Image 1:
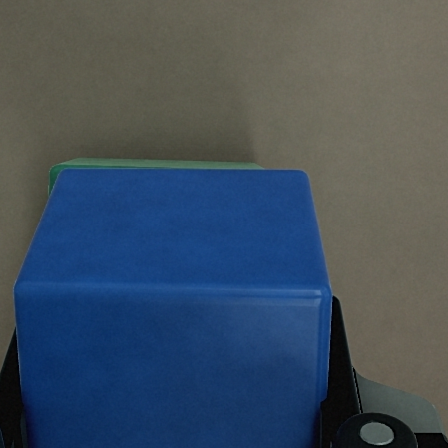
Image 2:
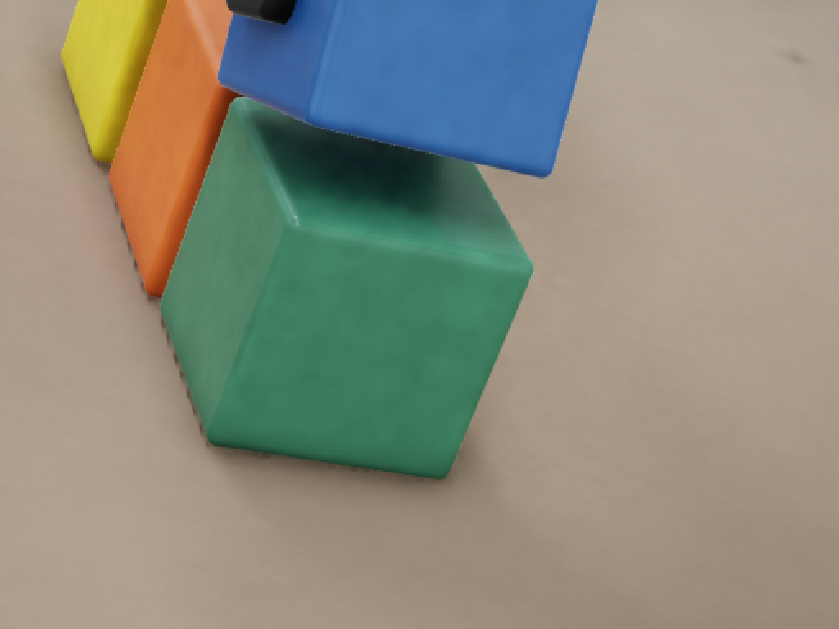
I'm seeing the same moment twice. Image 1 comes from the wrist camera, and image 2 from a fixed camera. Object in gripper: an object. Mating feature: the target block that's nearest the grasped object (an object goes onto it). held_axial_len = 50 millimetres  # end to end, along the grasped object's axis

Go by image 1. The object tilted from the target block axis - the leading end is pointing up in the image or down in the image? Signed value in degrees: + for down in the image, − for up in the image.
-20

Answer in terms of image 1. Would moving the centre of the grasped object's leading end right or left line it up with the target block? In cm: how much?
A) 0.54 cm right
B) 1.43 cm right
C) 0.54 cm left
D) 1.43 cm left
C

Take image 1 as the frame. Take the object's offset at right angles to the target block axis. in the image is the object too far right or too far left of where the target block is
too far right

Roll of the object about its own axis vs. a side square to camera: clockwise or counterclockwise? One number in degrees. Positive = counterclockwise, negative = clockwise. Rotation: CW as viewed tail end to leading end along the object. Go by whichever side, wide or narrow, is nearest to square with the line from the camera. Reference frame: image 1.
+4

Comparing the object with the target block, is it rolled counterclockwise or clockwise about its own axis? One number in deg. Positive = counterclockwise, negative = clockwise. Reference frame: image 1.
+2

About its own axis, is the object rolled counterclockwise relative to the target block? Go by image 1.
yes

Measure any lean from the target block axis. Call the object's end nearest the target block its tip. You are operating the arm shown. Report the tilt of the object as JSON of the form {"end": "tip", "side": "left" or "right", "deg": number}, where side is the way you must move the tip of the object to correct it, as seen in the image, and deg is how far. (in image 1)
{"end": "tip", "side": "left", "deg": 2}

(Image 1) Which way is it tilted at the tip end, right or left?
right

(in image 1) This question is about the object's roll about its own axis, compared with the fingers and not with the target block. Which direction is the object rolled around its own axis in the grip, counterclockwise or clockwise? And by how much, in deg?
1° clockwise

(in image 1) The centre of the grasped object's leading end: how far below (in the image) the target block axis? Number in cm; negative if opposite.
-0.27
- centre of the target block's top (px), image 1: (158, 281)
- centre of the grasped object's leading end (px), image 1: (183, 276)
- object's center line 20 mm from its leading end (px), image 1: (179, 326)
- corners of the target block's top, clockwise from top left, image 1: (48, 164), (276, 171), (269, 397), (43, 390)
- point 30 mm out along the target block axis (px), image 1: (154, 306)
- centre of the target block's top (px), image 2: (383, 177)
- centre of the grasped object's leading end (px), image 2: (379, 132)
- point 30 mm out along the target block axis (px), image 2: (437, 37)
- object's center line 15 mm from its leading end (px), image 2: (399, 53)
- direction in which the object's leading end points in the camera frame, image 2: [-0.25, 0.96, 0.12]
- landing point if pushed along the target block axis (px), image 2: (361, 179)
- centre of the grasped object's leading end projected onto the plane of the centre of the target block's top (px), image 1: (183, 269)
